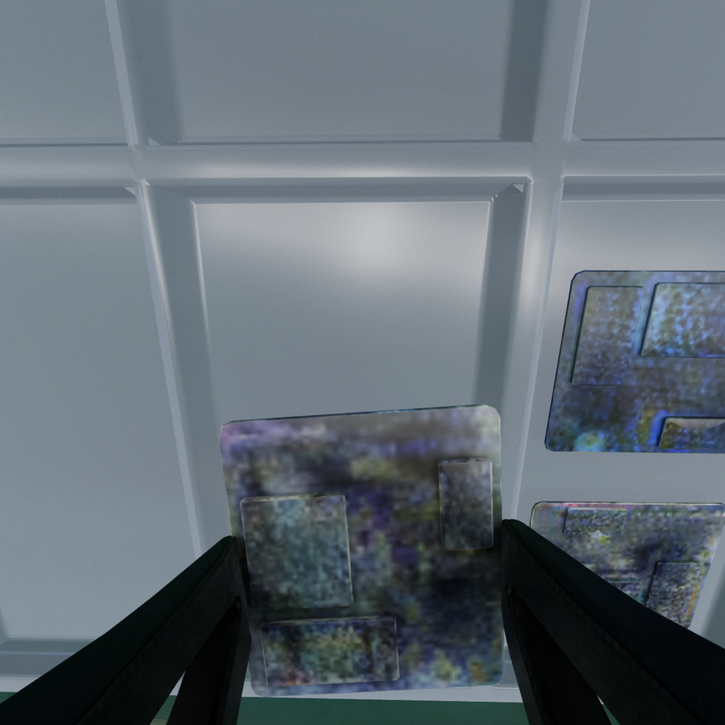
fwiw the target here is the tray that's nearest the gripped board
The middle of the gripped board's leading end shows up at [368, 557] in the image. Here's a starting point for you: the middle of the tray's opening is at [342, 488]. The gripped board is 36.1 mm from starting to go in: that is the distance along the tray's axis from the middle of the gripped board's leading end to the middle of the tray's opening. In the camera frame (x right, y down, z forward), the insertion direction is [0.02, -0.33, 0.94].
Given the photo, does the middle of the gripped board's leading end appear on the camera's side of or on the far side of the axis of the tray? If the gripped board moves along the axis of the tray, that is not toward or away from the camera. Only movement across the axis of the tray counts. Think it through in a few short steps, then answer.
Leading end at [368, 557], tray at [342, 488]
Gap along the axis ≈ 36.1 mm
Pushed straight in, it lands at [367, 465]
Its miss has a component of 23.6 px towards the camera
Scale that way ≈ 2.84 px/mm
Offset = 23.6 / 2.84 = 8.3 mm
Answer: Camera's side
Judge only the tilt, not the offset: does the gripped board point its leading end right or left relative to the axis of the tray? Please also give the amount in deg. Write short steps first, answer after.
Leading end at [368, 557]
10 mm back along its center line: [369, 588]
If it were straight, that would be at [368, 596]
The difference has a component of 0.3 px right
At about 5.1 px/mm, that's 0.3 / 5.1 = 0.1 mm
Its back end leans asin(0.1 / 10) = 1° that way, so its leading end points left
Answer: 1° left
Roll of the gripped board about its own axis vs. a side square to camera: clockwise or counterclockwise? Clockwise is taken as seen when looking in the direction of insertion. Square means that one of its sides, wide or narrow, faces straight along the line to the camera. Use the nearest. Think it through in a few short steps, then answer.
Across its leading end, its midline runs from [236, 565] to [501, 549]
Square to the camera, that would run from [236, 561] to [501, 554]
So it's rolled about 2° counterclockwise
Answer: Counterclockwise
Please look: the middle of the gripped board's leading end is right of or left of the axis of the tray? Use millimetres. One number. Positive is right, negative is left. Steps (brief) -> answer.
Leading end at [368, 557], tray at [342, 488]
Gap along the axis ≈ 36.1 mm
Pushed straight in, it lands at [367, 465]
Its miss has a component of 23.8 px right
Scale that way ≈ 3.33 px/mm
Offset = 23.8 / 3.33 = 7.1 mm
Answer: 7.1
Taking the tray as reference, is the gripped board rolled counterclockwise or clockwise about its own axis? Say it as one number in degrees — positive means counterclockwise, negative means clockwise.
4
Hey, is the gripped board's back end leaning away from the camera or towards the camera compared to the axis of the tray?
Towards
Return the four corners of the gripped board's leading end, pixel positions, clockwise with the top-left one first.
[218, 421], [498, 402], [503, 681], [253, 694]
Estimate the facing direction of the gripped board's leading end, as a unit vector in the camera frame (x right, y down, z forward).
[0.01, -0.16, 0.99]
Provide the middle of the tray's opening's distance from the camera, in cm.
13.7 cm
